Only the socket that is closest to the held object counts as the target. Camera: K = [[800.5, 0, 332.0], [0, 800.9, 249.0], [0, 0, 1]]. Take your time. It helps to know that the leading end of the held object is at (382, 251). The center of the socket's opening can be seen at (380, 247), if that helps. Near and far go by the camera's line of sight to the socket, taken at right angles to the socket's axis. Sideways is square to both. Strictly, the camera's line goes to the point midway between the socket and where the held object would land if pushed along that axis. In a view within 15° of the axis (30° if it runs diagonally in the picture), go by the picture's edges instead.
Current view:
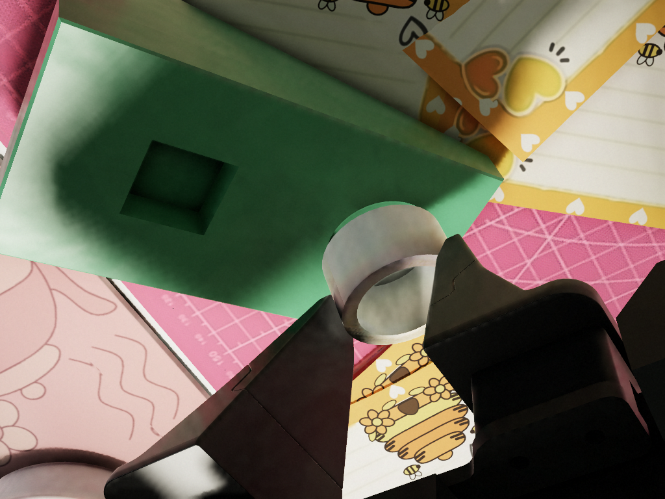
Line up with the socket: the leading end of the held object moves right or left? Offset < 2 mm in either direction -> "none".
none
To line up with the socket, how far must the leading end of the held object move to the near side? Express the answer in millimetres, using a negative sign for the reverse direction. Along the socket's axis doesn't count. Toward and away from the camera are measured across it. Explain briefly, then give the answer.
Leading end at (382, 251), socket at (380, 247)
Gap along the axis ≈ 22.6 mm
Pushed straight in, it lands at (360, 204)
Its miss has a component of 47.6 px to the near side
Scale that way ≈ 2.46 px/mm
Offset = 47.6 / 2.46 = 19.3 mm
So: -19.3
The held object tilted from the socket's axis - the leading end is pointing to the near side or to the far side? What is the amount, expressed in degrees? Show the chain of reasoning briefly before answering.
If it were straight, the held object would be seen about 44° from end-on
It's seen about 50° from end-on
Its back end leans 50 - 44 = 6° to the far side, so its leading end points to the near side
So: 6 deg to the near side
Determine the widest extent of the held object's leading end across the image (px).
126
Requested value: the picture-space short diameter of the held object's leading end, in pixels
80
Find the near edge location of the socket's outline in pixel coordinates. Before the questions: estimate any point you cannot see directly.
(362, 208)
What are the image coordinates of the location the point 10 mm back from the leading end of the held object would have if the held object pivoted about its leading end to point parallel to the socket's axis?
(393, 275)
